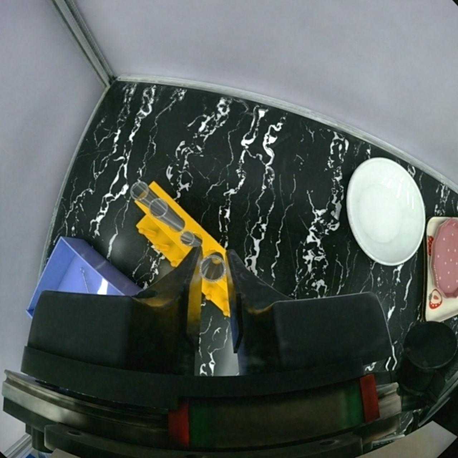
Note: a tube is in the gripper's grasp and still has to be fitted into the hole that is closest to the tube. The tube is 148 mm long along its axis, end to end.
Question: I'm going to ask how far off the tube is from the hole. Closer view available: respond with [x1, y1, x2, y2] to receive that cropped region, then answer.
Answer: [160, 220, 260, 320]
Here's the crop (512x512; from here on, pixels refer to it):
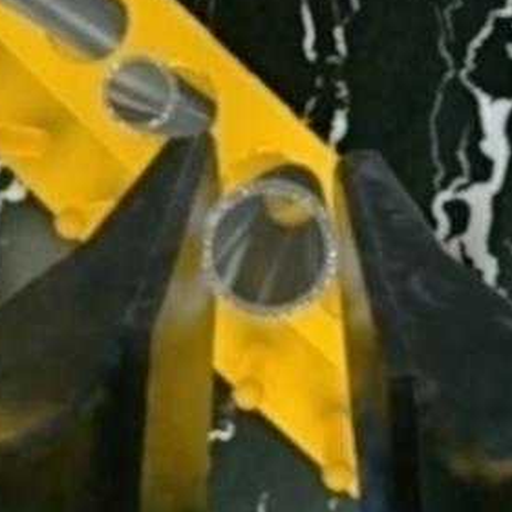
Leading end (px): [291, 194]
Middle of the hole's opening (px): [266, 194]
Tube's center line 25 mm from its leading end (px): [289, 199]
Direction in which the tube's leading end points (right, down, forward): [-0.03, 0.08, 1.00]

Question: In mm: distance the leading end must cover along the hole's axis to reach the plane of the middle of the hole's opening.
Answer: Can't tell exactly from nearly end-on: probably 4 to 35 mm. A look from the side would help.
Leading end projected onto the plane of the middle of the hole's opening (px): [292, 192]
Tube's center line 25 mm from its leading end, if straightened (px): [289, 196]

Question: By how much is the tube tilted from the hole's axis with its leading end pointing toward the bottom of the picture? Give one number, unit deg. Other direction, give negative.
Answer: -1.1

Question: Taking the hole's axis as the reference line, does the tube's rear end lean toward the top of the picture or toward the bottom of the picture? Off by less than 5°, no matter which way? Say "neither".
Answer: neither

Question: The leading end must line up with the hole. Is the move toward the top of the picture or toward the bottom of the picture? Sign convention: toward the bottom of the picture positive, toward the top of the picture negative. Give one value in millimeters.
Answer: 0.5
